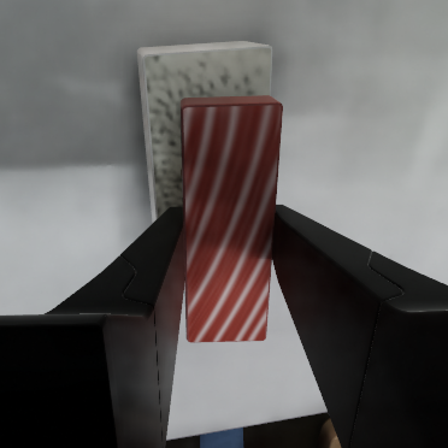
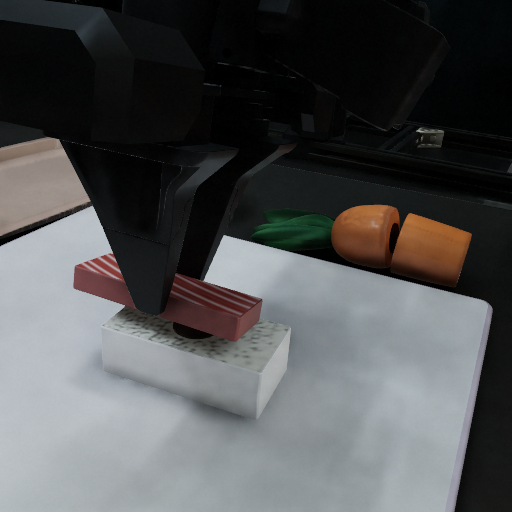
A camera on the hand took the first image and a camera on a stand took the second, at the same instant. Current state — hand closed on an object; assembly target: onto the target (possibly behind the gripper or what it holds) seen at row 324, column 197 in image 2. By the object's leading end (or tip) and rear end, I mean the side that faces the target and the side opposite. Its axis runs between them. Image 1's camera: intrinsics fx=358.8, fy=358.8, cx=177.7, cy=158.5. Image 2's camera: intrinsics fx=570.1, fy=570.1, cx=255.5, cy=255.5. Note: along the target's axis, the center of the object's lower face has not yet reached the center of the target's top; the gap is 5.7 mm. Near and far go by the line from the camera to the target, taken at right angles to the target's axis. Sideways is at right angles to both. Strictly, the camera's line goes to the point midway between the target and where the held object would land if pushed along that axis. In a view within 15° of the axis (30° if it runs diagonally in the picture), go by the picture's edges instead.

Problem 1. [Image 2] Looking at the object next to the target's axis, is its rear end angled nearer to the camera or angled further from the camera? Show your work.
If it were straight, the object would be seen about 59° from end-on
It's seen about 67° from end-on
Its rear end leans 67 - 59 = 8° further from the camera, so its leading end points nearer to the camera
Answer: further

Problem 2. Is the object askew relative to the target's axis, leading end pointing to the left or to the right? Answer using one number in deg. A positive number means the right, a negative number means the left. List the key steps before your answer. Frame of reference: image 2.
Leading end at [165, 306]
10 mm back along its center line: [168, 284]
If it were straight, that would be at [165, 285]
The difference has a component of 2.7 px to the right
At about 2.48 px/mm, that's 2.7 / 2.48 = 1.1 mm
Its rear end leans asin(1.1 / 10) = 6° that way, so its leading end points to the left
Answer: -6

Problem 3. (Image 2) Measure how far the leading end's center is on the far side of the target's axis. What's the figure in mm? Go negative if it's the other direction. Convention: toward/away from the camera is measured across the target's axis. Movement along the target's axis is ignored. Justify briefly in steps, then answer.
Image 2: leading end at [165, 306], target at [197, 324]
Image 1: leading end at [224, 218], target at [212, 170]
Let g be the gap along the axis, d the offset away from image 2's camera, and s the offset to the right in image 2
s ≈ -13.4 mm
In image 2 it looks 7.2 mm out along the axis: 0.84 g + 0.54 d + 0.02 s = 7.2
In image 1 it looks -5.2 mm across the axis (right is positive): -1.0 d + 0.03 s = -5.2
Solving: g = 5.8 mm, d = 4.8 mm
Answer: 4.8

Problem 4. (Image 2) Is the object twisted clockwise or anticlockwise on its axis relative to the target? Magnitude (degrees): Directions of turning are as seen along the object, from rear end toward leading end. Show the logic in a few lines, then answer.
Across its leading end, its midline runs from [90, 282] to [248, 333]
Matched to the target, that would run from [88, 282] to [249, 332]
So it's rolled about 1° clockwise
Answer: 1° clockwise
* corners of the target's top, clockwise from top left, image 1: [141, 53], [275, 44], [265, 257], [160, 273]
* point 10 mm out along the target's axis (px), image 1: [221, 183]
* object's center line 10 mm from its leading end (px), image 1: [228, 236]
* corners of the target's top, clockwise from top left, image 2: [98, 324], [146, 286], [292, 324], [261, 372]
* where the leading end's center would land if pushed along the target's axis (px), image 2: [165, 318]
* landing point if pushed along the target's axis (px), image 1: [218, 209]
